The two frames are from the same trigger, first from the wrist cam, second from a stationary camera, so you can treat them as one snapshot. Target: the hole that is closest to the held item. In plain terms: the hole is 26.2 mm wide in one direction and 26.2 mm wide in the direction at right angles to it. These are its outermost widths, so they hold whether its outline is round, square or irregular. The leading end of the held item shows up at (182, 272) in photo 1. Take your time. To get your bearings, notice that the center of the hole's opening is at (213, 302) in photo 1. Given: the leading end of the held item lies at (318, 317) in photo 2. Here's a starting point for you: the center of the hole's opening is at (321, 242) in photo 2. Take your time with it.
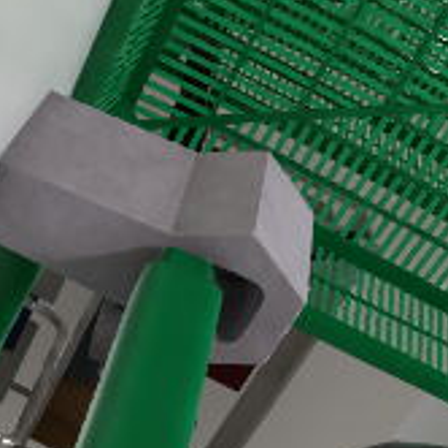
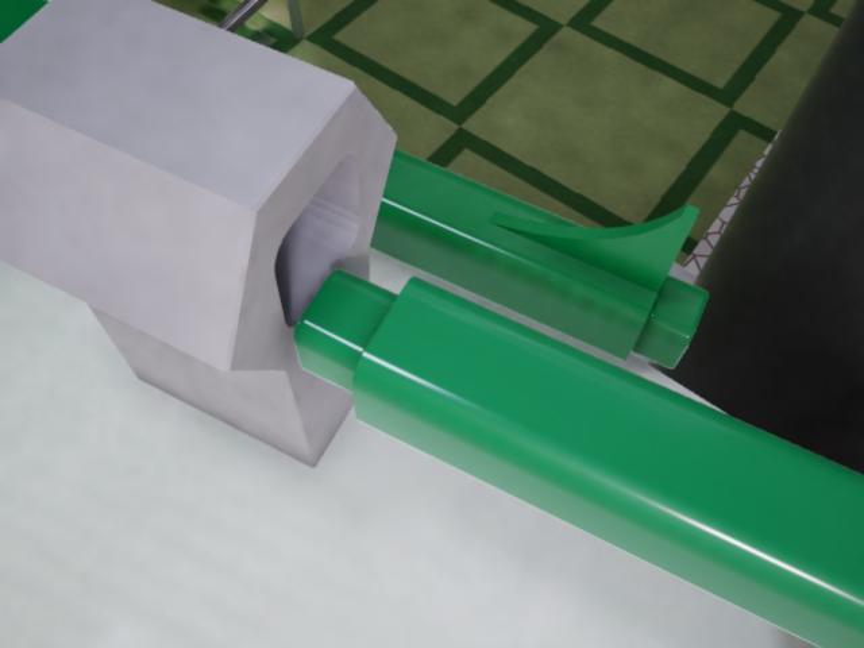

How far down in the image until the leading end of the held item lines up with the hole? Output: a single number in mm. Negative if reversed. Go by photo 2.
-12.2
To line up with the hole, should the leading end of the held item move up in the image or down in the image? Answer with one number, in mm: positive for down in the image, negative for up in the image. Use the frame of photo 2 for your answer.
-12.2
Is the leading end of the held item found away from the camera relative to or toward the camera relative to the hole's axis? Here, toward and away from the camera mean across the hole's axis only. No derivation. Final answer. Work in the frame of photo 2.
away
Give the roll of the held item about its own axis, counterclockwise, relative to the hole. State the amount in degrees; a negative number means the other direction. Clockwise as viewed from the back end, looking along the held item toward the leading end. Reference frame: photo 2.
1.1
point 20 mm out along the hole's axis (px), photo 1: (203, 345)
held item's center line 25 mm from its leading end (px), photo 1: (166, 325)
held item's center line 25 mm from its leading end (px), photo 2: (442, 375)
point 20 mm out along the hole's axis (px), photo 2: (425, 289)
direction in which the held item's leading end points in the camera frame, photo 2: [-0.89, -0.41, 0.20]
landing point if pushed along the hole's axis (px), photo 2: (307, 312)
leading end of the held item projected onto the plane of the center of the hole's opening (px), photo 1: (183, 268)
